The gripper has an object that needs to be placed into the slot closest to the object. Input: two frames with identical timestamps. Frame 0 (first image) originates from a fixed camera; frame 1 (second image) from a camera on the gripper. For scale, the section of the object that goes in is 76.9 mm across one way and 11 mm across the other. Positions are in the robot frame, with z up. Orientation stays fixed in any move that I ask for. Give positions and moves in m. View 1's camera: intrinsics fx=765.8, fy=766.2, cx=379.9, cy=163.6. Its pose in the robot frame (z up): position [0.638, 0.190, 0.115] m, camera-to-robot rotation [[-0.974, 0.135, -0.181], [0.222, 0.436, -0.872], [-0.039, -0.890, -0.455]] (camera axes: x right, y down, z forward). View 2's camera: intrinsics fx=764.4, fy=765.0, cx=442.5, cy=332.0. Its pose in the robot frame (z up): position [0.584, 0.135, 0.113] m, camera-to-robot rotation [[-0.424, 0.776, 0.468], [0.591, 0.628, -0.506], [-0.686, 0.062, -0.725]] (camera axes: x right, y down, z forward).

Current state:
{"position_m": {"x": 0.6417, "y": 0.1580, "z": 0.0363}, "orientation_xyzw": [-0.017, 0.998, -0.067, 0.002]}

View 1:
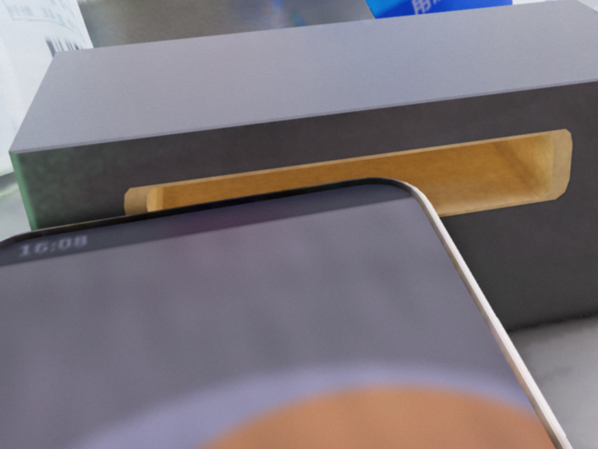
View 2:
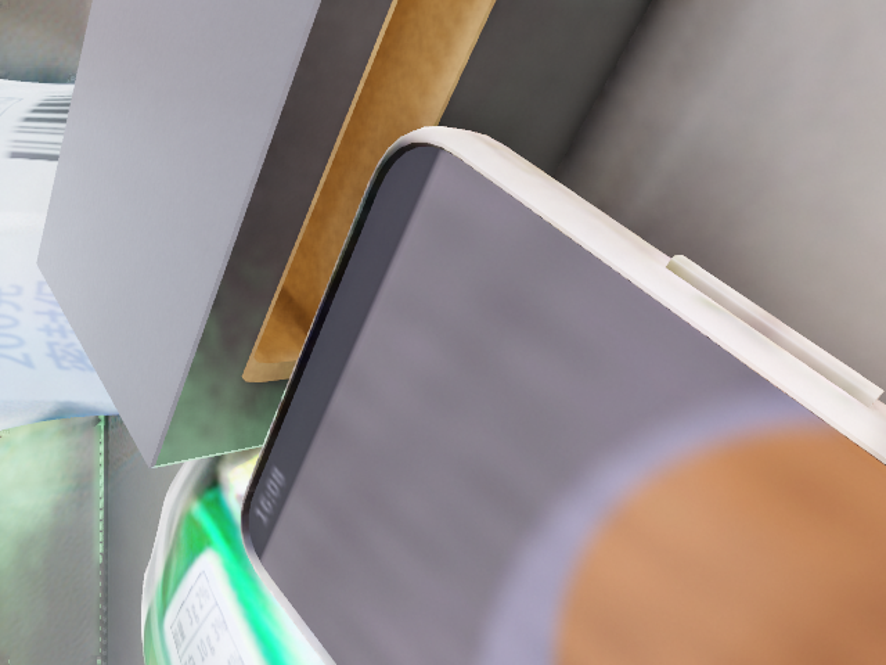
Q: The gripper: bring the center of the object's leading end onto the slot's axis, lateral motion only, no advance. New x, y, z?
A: {"x": 0.6121, "y": 0.1580, "z": 0.0329}
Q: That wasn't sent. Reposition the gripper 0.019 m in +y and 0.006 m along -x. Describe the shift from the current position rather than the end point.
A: {"x": -0.0060, "y": 0.0190, "z": 0.0000}
